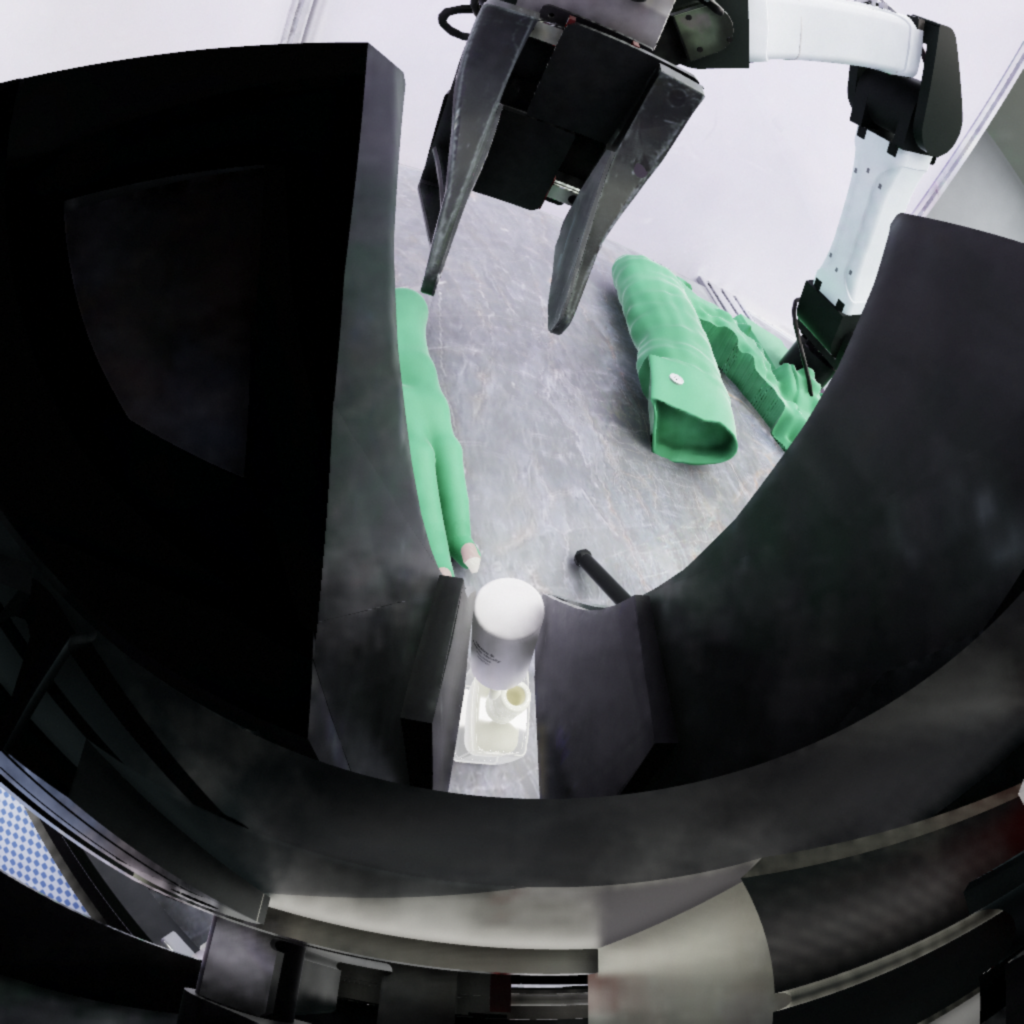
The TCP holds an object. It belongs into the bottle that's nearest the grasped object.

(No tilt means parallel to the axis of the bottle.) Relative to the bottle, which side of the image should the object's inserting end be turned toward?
Left

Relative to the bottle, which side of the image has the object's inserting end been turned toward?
Right

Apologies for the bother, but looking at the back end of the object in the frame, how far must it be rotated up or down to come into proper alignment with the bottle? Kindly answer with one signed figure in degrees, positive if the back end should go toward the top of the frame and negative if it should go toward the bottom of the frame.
-2°

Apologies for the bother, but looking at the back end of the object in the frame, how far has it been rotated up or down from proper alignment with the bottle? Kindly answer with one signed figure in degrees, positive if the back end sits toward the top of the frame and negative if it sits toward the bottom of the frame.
+2°

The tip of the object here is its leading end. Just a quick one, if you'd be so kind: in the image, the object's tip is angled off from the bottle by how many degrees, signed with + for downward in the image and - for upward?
+2°

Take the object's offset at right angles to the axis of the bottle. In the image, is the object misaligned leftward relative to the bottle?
Yes

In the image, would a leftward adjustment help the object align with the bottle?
No

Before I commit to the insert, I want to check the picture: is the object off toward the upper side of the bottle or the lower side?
It's off toward the lower side in the picture.

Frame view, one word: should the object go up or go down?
up
